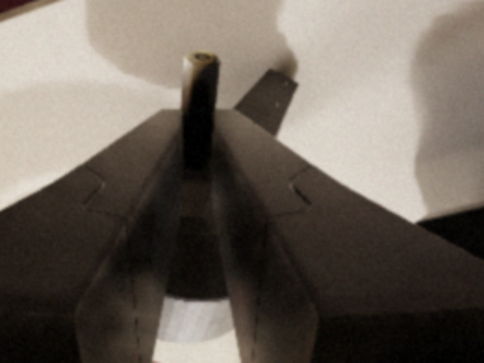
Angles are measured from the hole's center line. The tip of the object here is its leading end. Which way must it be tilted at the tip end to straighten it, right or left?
left

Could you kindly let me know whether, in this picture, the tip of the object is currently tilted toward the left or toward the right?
The tip is tilted toward the right.

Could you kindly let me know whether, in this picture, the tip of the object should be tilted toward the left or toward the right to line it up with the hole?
The tip should be tilted toward the left.

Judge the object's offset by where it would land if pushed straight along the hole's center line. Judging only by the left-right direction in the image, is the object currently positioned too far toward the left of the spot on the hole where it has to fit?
Yes

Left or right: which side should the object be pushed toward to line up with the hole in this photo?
right

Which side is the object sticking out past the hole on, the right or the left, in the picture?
left

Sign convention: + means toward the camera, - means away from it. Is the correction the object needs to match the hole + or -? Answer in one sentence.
The correction is +.

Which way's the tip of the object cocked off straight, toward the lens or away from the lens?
Toward
